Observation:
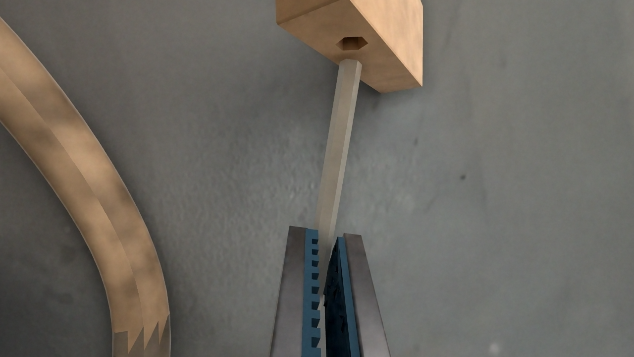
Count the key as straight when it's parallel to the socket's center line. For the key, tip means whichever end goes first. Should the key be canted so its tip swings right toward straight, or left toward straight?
Left

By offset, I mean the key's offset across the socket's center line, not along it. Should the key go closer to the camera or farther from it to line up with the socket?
Closer
